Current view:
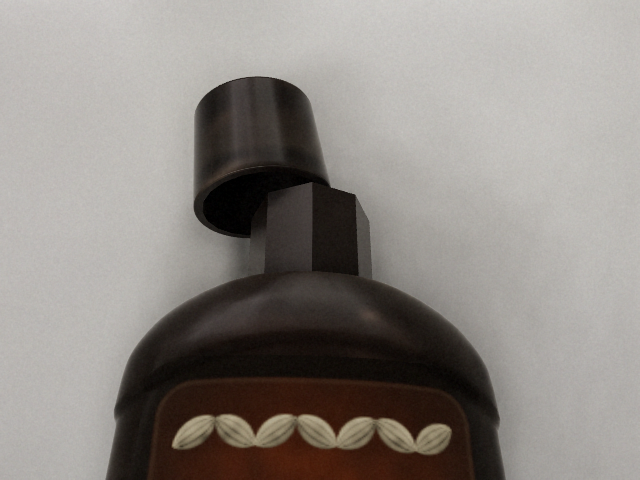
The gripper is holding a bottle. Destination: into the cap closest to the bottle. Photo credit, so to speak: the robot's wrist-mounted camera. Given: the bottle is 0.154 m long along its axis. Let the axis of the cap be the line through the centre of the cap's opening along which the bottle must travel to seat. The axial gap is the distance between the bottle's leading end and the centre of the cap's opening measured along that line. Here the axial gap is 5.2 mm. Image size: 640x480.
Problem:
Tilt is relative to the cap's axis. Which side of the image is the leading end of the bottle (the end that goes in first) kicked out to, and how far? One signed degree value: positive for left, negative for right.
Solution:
-7°
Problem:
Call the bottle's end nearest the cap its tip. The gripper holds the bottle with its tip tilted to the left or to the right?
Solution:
The tip is tilted to the right.
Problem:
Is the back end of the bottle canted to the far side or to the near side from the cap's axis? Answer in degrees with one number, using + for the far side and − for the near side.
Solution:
-8
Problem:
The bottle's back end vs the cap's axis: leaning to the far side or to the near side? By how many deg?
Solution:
8° to the near side
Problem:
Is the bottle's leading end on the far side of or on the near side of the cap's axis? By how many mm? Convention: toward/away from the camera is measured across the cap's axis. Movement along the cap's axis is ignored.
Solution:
0.1 mm to the near side
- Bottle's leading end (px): (310, 219)
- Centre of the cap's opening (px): (263, 205)
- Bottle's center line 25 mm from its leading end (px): (309, 318)
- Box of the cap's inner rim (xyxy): [202, 172, 323, 234]
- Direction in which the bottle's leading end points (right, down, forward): [0.00, -0.82, 0.58]
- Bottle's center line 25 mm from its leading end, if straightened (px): (325, 324)
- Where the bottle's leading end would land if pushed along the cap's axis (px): (307, 199)
